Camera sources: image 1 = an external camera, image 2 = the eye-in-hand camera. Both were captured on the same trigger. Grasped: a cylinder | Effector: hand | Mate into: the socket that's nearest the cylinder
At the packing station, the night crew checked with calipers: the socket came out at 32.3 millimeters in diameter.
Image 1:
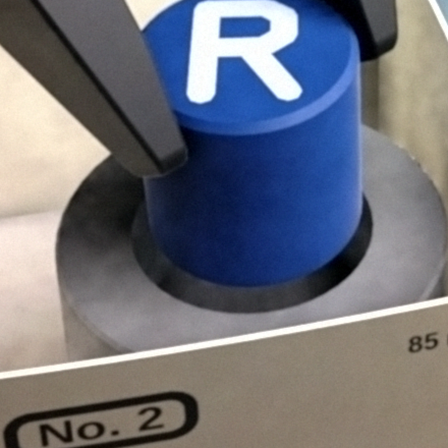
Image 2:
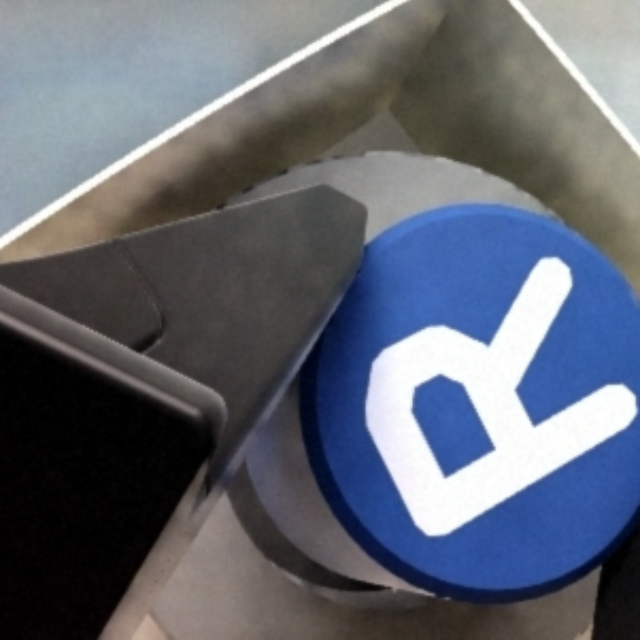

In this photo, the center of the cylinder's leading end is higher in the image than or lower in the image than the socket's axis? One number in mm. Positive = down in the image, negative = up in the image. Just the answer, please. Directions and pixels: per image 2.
-0.4

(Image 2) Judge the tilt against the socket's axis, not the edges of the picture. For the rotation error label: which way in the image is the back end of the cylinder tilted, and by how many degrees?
Right, 5°

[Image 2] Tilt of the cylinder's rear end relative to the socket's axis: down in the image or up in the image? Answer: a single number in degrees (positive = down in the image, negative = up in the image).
-2

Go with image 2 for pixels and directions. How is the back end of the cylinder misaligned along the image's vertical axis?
Tilted up
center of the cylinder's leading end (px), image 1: (255, 210)
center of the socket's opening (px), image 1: (252, 225)
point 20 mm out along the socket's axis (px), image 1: (247, 108)
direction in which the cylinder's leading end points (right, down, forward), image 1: [0.01, 0.82, 0.57]
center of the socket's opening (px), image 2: (393, 426)
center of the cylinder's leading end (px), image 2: (395, 420)
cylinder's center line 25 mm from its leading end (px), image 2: (477, 400)
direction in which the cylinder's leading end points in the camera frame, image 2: [-0.33, 0.26, 0.91]
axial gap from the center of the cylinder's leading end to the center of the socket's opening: 2.7 mm
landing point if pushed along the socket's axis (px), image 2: (390, 421)
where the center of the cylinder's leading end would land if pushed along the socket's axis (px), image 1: (256, 225)

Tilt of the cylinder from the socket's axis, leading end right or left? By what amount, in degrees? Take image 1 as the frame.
right, 1°
